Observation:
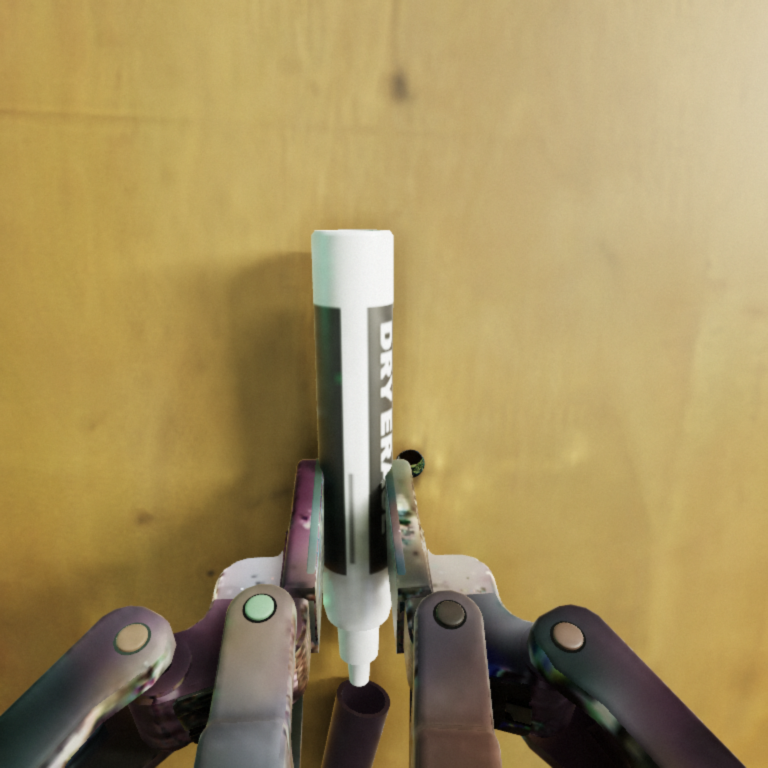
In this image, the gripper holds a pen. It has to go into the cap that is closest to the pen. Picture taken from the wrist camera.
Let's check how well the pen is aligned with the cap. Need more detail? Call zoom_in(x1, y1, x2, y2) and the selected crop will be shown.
zoom_in(270, 550, 480, 760)
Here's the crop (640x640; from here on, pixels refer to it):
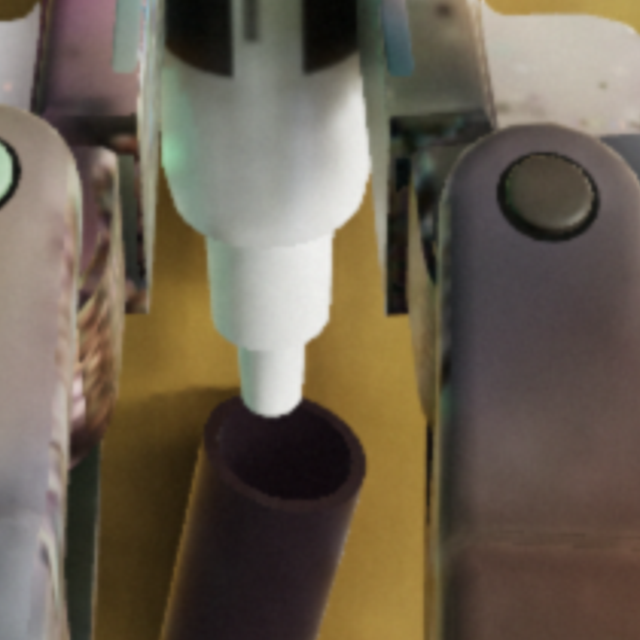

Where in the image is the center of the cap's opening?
(285, 449)

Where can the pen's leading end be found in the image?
(271, 394)

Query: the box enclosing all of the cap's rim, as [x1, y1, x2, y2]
[218, 401, 350, 500]

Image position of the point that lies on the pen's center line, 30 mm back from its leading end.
(267, 81)

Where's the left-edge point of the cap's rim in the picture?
(219, 429)

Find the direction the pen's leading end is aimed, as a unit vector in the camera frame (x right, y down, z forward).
[0.00, 0.96, 0.26]

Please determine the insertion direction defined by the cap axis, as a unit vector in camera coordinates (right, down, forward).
[-0.22, 0.96, 0.19]

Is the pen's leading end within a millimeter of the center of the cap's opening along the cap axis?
no

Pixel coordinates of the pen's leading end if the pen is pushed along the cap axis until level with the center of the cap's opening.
(257, 453)

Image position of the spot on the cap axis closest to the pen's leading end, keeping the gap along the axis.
(299, 390)

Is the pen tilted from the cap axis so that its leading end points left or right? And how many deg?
right, 12°

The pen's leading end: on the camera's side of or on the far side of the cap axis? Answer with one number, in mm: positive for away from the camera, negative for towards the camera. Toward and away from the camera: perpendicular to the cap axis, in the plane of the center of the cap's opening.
-1

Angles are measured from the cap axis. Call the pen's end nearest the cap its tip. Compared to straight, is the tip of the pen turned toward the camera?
No

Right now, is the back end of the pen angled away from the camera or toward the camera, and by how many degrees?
Toward the camera, 6 degrees

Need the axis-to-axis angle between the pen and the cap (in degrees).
14°
